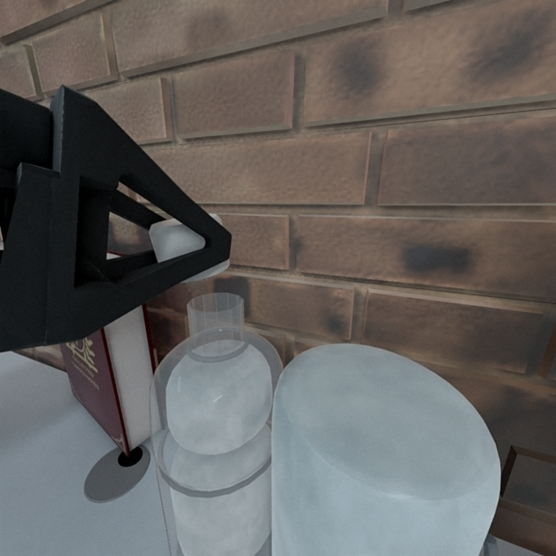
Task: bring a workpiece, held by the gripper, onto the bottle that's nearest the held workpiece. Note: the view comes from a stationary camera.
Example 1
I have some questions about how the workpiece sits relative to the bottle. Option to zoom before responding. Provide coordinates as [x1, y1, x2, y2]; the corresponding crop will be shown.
[130, 170, 310, 350]
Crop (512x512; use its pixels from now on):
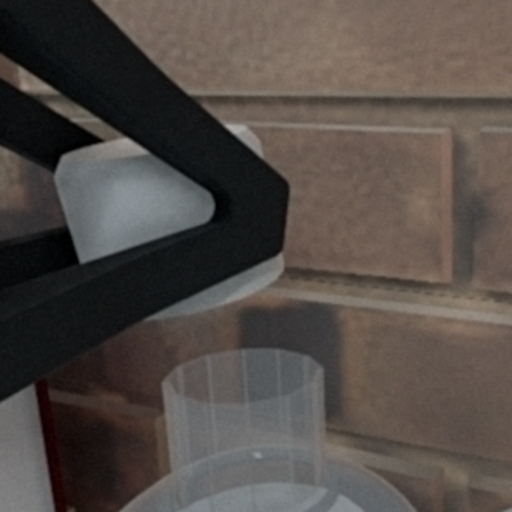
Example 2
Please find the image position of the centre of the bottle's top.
(244, 374)
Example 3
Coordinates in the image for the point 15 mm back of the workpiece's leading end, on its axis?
(174, 213)
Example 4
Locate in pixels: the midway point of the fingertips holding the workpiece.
(223, 218)
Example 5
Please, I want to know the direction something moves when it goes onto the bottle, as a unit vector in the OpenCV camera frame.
[-0.01, 0.96, 0.28]
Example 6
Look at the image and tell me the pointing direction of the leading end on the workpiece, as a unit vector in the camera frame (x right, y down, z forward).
[0.12, 0.91, 0.39]
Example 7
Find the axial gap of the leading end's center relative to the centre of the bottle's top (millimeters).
18.4 mm
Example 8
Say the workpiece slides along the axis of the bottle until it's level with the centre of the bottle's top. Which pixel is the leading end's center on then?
(199, 366)
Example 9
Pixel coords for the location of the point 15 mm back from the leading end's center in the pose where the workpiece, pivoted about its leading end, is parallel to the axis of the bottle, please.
(186, 210)
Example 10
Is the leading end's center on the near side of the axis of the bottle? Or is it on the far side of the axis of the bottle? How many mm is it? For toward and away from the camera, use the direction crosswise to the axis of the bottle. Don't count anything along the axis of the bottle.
far side, 7.5 mm
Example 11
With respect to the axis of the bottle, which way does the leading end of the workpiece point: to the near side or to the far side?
far side
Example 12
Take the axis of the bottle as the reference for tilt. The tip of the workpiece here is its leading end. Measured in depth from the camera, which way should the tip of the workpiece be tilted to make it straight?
Toward the camera
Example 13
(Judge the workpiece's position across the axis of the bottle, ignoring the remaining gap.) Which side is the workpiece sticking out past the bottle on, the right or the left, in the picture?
left
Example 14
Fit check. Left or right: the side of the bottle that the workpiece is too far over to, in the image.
Left
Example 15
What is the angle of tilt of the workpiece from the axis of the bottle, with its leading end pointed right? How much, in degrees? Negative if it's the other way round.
9
